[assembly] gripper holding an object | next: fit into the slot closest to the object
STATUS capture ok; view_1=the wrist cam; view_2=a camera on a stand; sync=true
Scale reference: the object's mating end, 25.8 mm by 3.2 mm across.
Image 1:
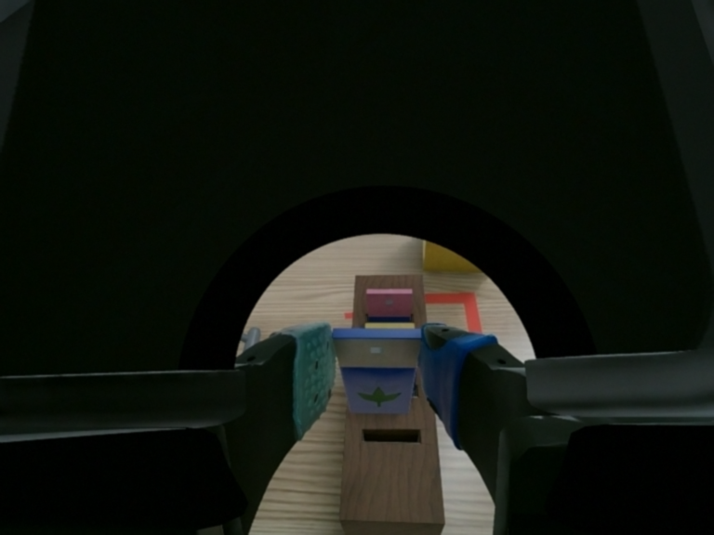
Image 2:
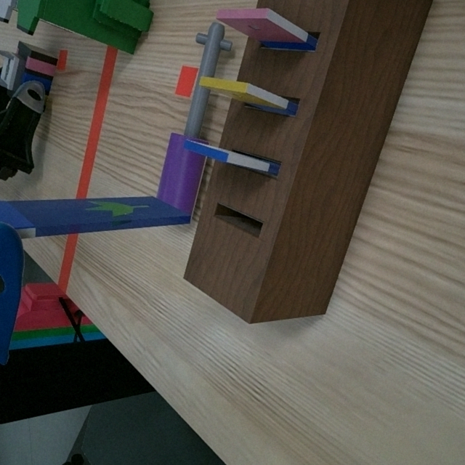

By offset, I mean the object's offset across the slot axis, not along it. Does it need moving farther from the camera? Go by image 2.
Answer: No.
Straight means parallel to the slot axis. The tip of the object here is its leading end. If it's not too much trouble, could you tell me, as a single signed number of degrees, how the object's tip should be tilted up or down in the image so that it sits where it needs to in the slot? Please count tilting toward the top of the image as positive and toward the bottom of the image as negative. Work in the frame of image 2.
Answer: -8°
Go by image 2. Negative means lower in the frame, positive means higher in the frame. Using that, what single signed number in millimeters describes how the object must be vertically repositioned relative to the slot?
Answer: -0.7 mm
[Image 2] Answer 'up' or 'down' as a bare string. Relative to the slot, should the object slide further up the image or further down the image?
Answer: down
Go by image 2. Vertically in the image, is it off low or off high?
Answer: High
